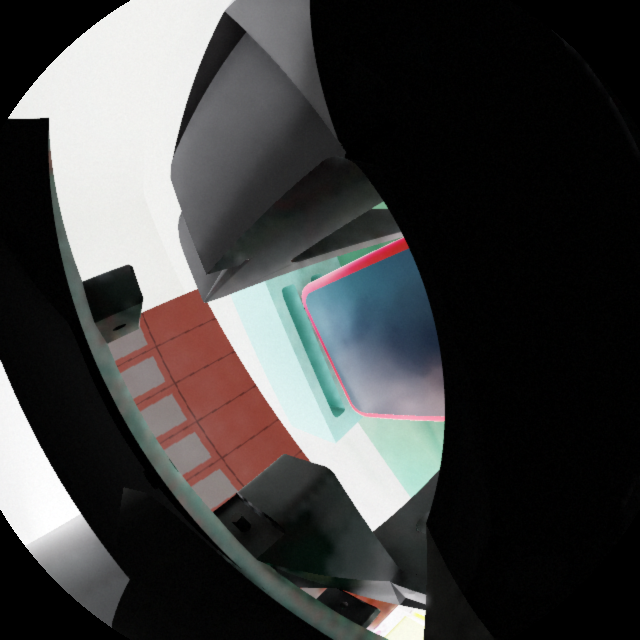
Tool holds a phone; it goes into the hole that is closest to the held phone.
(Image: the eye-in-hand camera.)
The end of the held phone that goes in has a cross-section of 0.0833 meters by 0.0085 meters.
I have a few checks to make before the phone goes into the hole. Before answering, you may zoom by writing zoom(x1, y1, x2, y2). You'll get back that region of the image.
zoom(230, 220, 460, 450)
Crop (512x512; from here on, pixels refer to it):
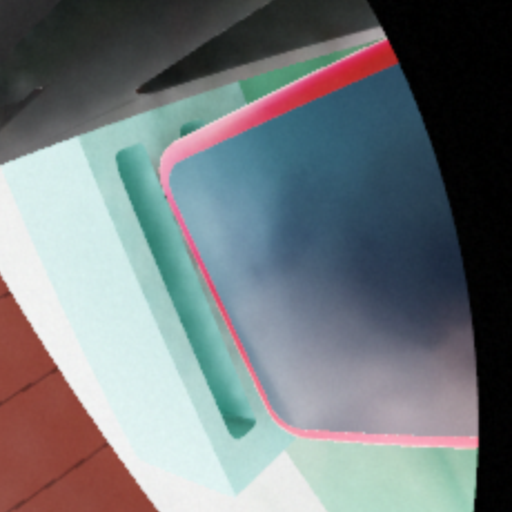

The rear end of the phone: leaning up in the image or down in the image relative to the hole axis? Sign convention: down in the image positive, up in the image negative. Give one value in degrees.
-6

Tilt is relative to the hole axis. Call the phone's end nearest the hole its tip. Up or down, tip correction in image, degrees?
Up 6°

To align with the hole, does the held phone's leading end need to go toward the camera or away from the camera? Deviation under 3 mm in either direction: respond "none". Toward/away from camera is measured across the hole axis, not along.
Toward

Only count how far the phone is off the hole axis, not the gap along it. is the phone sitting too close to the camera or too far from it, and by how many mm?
too far from the camera, 7 mm
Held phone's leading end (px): (224, 301)
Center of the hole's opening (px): (190, 302)
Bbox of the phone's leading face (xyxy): [152, 165, 287, 424]
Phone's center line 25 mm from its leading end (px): (296, 290)
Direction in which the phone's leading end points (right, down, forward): [-0.62, 0.19, 0.76]
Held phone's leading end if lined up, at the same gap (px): (202, 303)
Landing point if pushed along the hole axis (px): (212, 300)
